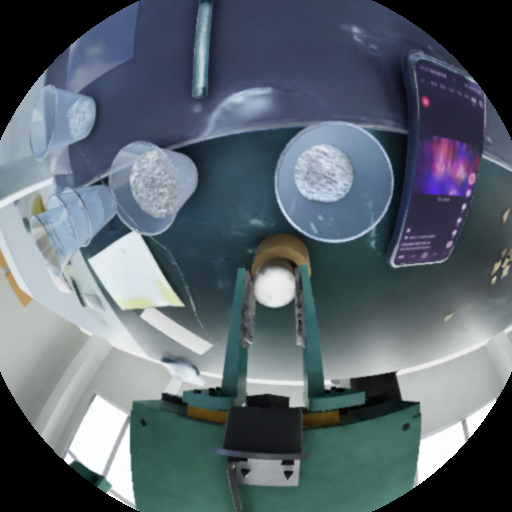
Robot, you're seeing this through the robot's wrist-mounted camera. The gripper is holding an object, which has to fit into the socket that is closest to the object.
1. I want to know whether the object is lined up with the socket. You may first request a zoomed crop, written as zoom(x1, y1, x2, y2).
zoom(210, 210, 310, 310)
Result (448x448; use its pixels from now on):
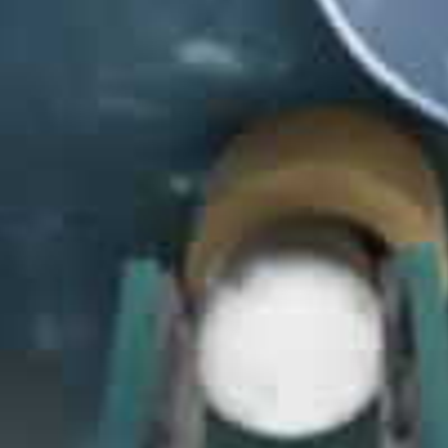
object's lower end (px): (291, 291)
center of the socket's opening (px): (317, 285)
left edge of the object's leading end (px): (209, 282)
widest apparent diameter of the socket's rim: 170 px
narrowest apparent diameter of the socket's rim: 139 px
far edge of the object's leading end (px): (284, 364)
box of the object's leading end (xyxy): [209, 212, 374, 363]
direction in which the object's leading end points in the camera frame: [0.12, -0.31, 0.94]
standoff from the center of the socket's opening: 4 mm
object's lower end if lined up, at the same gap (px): (315, 300)
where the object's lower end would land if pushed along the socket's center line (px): (293, 276)
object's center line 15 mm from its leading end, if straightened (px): (283, 348)
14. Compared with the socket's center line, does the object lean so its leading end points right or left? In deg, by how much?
2° left
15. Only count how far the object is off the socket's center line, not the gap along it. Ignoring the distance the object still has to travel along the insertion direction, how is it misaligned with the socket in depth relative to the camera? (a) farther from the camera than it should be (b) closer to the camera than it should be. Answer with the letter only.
b
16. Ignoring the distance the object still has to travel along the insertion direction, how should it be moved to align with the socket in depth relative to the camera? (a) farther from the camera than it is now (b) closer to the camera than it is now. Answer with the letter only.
a
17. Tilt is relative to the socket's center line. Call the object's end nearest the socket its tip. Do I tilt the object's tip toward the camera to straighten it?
Yes.
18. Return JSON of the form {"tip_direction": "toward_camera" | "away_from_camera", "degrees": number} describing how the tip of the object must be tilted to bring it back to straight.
{"tip_direction": "toward_camera", "degrees": 12}
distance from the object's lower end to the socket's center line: 4 mm
